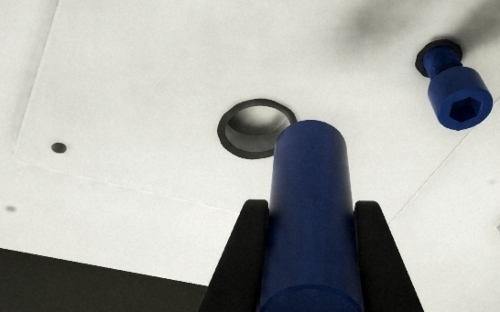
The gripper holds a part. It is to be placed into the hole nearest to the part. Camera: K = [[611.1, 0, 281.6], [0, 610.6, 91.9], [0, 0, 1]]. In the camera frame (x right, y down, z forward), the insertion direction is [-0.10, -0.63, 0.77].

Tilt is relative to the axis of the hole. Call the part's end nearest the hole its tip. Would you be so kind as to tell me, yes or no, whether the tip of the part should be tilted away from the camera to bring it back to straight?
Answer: No
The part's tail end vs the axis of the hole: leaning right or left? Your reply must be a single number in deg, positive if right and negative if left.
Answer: -7
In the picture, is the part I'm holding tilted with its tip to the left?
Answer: No
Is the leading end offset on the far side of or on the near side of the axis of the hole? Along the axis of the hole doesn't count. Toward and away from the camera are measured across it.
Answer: near side
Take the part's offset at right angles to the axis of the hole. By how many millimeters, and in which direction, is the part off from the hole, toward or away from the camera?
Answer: 11.1 mm toward the camera
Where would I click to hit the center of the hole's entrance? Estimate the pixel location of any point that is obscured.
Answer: (258, 130)
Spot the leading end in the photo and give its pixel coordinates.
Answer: (310, 150)
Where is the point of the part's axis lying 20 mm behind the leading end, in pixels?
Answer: (310, 205)
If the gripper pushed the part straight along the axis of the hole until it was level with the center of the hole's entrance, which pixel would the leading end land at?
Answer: (299, 91)
